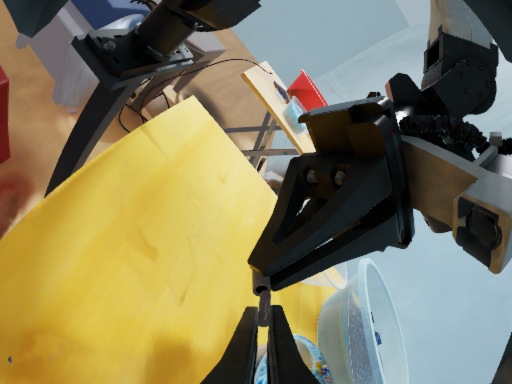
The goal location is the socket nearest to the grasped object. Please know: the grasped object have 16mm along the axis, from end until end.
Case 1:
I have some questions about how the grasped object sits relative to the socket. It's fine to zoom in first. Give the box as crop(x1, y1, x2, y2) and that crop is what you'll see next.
crop(200, 240, 300, 340)
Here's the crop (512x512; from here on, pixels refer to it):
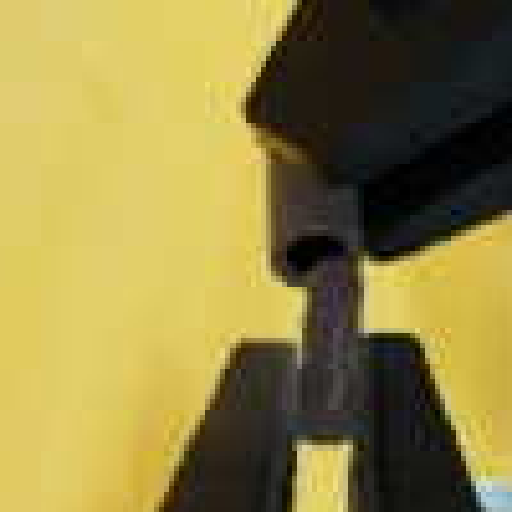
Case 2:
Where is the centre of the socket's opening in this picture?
[316, 258]
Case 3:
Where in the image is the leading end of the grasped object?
[337, 273]
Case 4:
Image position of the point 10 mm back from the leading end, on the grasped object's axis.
[328, 366]
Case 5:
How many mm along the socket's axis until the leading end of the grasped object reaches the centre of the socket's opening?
1.9 mm
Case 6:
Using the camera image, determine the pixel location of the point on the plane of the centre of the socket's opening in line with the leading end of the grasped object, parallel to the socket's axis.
[336, 258]
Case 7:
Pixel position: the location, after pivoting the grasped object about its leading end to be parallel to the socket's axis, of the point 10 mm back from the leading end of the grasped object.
[342, 357]
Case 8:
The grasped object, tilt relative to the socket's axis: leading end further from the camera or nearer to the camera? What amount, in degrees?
nearer, 8°
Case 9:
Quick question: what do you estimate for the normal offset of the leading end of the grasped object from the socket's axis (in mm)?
1.8 mm
